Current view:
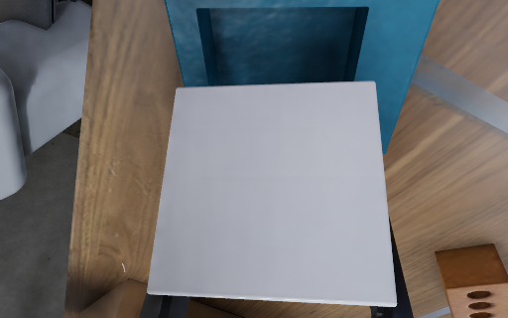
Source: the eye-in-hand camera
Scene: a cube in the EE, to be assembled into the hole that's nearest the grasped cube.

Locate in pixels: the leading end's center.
[277, 127]
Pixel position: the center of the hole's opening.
[279, 81]
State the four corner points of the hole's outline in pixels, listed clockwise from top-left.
[195, 8], [369, 6], [342, 135], [216, 133]
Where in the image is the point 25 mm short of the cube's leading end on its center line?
[276, 185]
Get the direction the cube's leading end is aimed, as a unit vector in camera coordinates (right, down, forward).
[0.04, -0.94, 0.35]
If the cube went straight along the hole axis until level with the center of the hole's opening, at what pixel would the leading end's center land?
[279, 80]
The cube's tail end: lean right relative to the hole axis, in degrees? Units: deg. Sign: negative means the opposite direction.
1
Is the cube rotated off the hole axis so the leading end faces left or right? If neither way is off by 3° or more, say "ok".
ok
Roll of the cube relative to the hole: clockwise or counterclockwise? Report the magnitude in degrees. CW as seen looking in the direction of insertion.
4° counterclockwise
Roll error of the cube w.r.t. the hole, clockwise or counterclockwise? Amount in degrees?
4° counterclockwise
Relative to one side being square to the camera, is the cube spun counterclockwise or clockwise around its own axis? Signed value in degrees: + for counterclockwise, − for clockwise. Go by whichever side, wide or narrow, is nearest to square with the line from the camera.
4
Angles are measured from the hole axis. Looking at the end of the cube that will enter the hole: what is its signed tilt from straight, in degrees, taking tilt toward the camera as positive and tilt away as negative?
22°
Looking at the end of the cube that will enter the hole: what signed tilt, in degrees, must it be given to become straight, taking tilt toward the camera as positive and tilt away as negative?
-22°
